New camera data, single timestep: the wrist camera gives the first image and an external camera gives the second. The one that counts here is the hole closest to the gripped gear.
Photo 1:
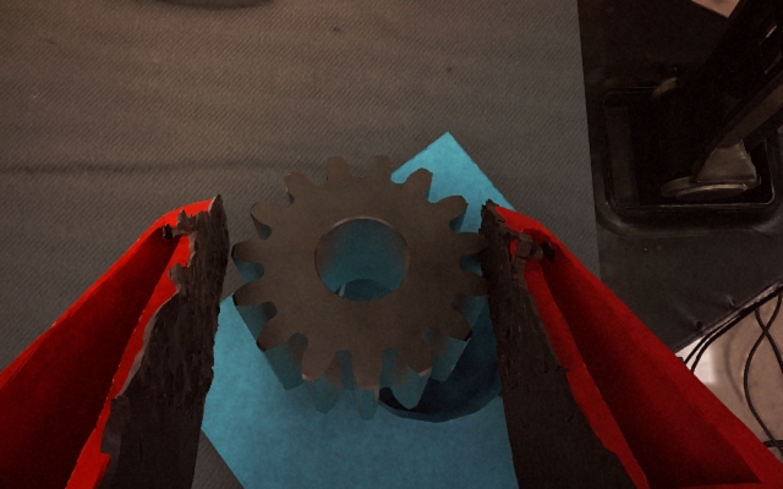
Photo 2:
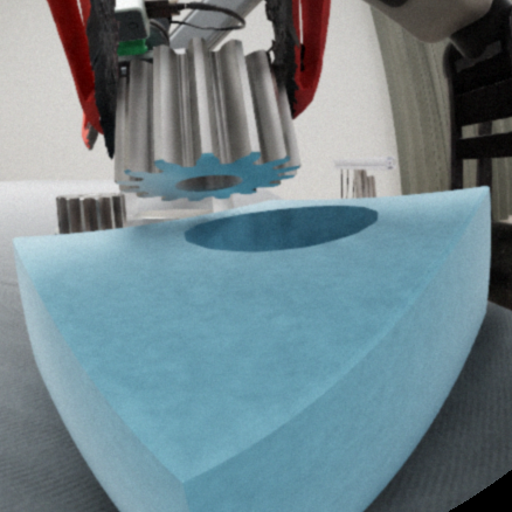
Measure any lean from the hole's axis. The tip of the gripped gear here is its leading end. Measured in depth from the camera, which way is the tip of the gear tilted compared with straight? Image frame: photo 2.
Toward the camera
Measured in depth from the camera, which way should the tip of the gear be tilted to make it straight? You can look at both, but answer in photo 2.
Away from the camera
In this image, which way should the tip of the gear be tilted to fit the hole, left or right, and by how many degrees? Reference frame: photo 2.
Left, 2 degrees
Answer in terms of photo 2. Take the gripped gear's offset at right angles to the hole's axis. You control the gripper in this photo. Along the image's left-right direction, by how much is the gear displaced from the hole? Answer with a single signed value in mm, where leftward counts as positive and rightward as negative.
+15.6 mm
